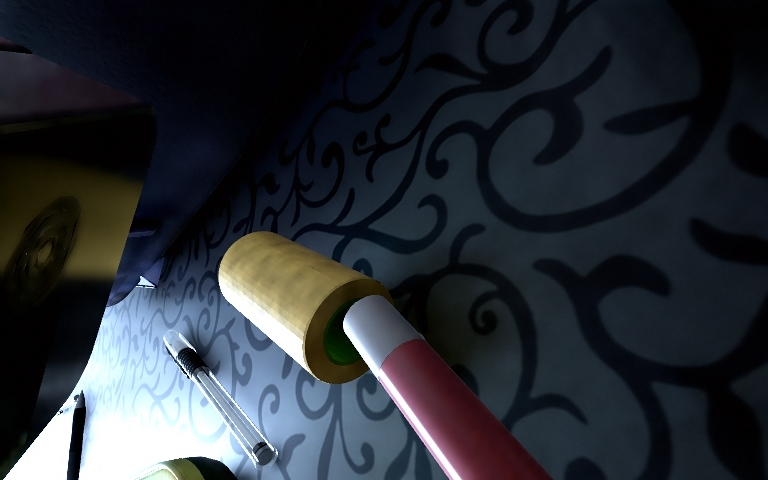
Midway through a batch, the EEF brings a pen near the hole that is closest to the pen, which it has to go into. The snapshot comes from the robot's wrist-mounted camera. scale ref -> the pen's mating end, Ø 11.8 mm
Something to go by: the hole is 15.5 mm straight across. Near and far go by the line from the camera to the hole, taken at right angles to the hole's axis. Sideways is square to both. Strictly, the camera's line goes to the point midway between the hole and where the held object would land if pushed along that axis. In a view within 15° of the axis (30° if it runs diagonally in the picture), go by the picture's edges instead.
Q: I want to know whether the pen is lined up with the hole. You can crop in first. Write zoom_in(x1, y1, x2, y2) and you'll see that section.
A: zoom_in(230, 120, 590, 480)
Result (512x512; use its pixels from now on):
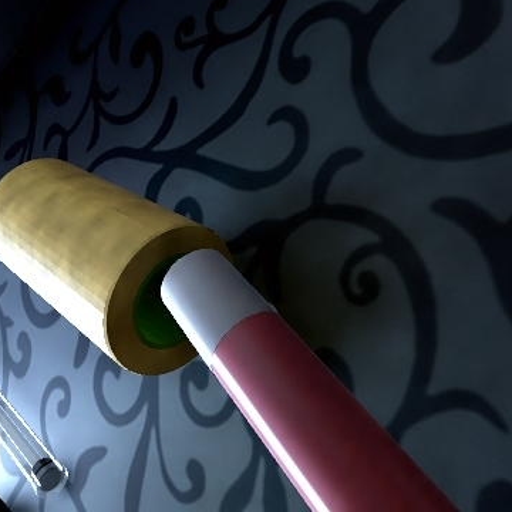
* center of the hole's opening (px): [175, 301]
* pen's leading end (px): [191, 276]
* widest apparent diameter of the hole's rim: 92 px
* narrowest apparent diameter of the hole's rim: 64 px
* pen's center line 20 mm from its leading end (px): [266, 368]
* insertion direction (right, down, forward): [-0.64, -0.22, 0.73]
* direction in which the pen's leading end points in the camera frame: [-0.51, -0.45, 0.73]
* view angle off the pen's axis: 48°
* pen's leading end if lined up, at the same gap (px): [213, 326]
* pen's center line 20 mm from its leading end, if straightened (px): [287, 332]
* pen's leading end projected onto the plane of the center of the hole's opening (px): [152, 254]
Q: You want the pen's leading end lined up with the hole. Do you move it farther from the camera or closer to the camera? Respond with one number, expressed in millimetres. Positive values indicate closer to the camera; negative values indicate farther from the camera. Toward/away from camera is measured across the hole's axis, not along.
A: -10.0
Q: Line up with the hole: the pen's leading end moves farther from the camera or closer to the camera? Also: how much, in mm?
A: 10.0 mm farther
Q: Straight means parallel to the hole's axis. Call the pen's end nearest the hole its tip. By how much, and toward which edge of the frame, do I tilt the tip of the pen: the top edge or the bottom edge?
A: 15° toward the bottom edge
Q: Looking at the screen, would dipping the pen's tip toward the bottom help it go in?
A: Yes
